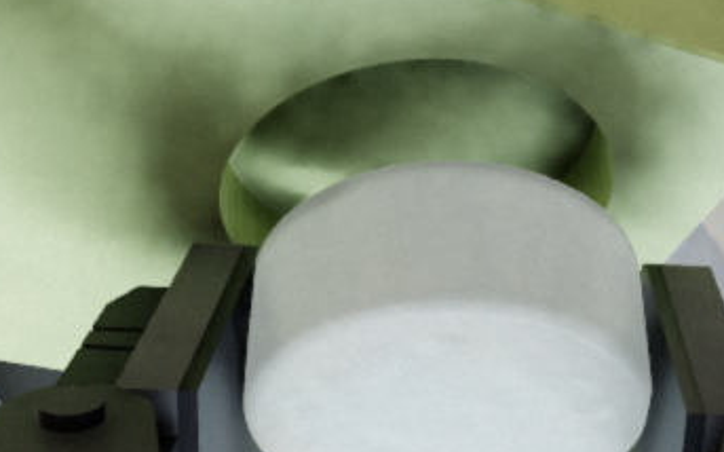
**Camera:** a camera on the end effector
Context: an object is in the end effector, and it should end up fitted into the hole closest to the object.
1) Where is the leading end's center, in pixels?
(447, 283)
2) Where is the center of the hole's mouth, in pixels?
(419, 198)
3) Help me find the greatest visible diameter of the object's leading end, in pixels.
384
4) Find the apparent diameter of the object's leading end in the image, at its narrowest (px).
231
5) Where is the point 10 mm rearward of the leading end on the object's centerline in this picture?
(448, 365)
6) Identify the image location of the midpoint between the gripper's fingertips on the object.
(449, 362)
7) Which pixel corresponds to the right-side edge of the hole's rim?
(613, 178)
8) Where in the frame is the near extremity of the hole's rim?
(402, 59)
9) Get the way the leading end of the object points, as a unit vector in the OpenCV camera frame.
[-0.04, -0.80, 0.59]
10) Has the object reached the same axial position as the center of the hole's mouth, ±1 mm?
no
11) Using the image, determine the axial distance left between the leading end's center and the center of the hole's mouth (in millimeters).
8.3
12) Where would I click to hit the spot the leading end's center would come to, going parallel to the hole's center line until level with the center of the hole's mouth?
(439, 219)
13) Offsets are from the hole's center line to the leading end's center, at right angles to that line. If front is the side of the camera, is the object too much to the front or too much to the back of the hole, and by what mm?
Too much to the back, 3.8 mm.
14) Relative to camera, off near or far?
Far
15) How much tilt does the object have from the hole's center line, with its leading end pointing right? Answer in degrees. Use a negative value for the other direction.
5
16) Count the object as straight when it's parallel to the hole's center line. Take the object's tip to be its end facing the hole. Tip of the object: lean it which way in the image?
Left
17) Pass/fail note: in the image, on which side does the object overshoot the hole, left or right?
Right
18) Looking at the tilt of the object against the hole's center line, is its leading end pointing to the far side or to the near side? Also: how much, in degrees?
1° to the far side
